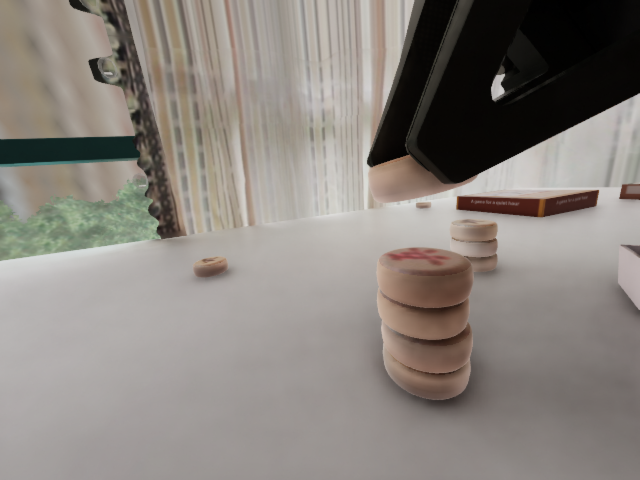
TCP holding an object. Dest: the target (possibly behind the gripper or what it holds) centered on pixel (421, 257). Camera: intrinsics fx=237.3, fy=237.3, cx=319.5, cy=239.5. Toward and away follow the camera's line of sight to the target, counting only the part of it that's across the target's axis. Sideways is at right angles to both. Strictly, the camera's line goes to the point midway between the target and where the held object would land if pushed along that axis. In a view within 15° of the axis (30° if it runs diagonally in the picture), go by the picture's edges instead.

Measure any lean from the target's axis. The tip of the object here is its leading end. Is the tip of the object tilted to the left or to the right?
The tip is tilted to the right.
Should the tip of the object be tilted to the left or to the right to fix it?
The tip should be tilted to the left.
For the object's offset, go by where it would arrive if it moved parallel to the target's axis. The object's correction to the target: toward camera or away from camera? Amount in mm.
Away from camera, 2.1 mm.
